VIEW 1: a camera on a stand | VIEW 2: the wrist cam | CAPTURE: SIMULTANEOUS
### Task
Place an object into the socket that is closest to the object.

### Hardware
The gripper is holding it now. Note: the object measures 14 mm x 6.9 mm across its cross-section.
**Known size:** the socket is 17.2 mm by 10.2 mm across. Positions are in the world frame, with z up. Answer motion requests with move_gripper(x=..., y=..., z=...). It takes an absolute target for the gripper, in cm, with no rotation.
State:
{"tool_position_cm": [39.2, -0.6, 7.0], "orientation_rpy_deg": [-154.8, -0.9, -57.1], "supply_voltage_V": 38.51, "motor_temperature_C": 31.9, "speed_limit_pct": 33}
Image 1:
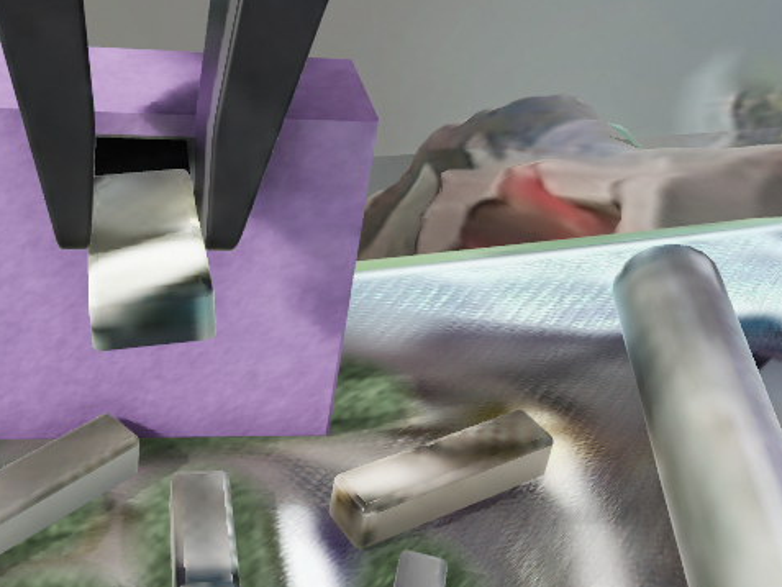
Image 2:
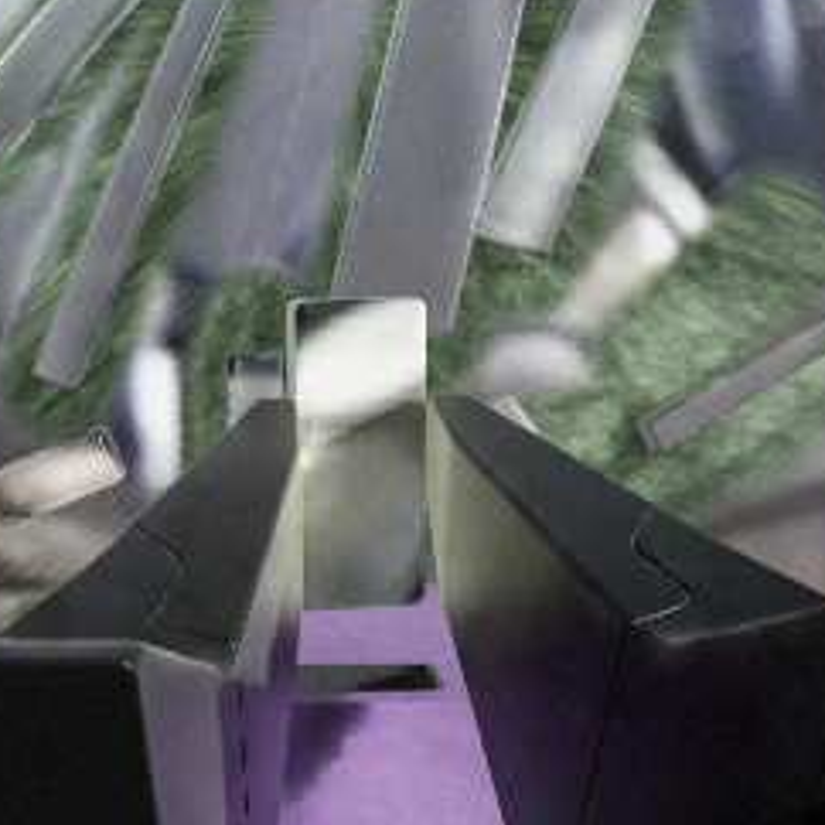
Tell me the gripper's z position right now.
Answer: 7.0 cm
